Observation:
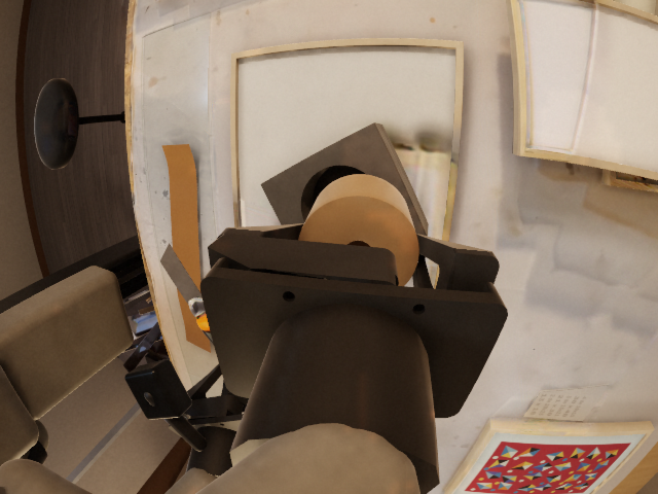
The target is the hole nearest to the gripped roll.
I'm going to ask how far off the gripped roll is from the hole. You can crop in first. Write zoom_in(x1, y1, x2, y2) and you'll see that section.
zoom_in(240, 120, 460, 340)
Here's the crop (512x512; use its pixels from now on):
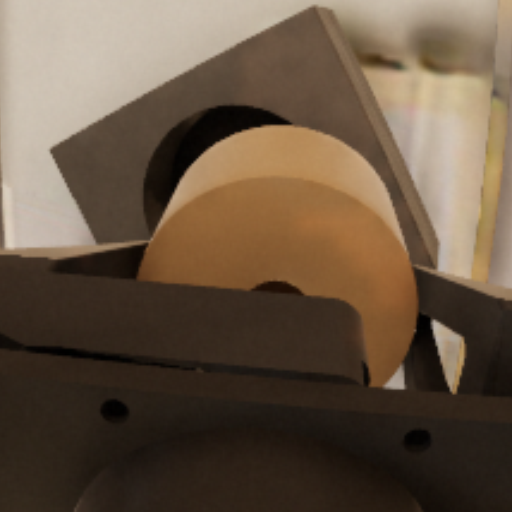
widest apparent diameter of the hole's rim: 202 px
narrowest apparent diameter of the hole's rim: 188 px
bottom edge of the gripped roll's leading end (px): (278, 338)
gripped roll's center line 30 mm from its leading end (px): (278, 281)
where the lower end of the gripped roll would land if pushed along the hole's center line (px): (301, 214)
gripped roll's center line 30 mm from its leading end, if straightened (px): (256, 267)
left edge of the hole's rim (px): (142, 199)
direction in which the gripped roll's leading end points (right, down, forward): [0.12, -0.45, 0.89]
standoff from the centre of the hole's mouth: 30.4 mm
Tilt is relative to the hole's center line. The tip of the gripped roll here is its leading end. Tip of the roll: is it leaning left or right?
Left.
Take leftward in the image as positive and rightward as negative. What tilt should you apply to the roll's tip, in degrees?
-11.0°
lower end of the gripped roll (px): (281, 237)
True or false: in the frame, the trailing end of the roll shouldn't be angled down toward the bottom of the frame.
True
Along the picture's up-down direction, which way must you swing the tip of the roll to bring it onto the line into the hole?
Downward
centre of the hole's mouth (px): (236, 206)
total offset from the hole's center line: 22.4 mm
